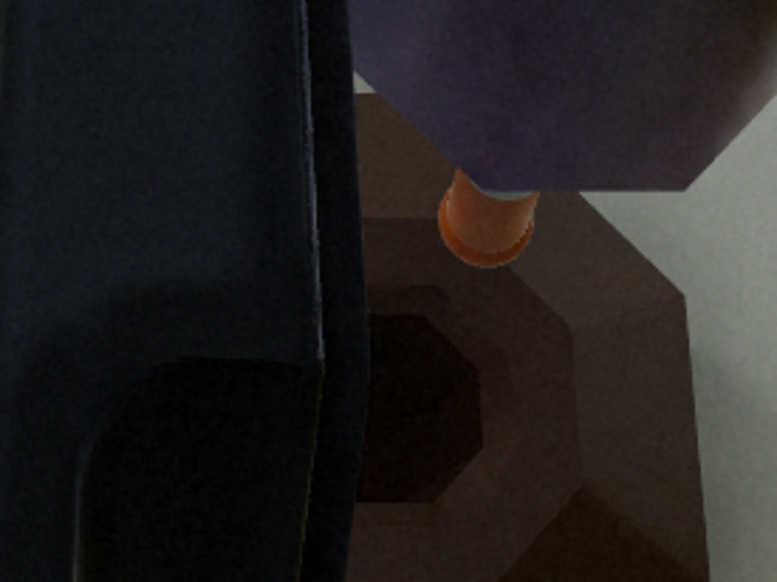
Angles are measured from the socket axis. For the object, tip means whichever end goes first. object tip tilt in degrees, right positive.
8
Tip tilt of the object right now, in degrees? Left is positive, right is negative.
-8°
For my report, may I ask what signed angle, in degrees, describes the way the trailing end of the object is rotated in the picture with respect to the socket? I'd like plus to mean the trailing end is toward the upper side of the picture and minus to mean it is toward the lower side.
+4°
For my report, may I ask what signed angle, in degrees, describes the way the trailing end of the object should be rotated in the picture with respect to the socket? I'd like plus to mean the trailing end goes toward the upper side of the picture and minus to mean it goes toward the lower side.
-4°
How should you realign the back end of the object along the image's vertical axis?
Tilt it down
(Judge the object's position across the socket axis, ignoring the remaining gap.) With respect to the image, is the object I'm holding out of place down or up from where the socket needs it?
up
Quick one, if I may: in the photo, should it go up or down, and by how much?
Down, 2.9 mm
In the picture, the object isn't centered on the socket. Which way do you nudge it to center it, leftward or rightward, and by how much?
Rightward, 2.1 mm
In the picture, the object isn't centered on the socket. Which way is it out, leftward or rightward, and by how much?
Leftward, 2.1 mm
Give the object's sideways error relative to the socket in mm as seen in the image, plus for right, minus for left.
-2.1 mm
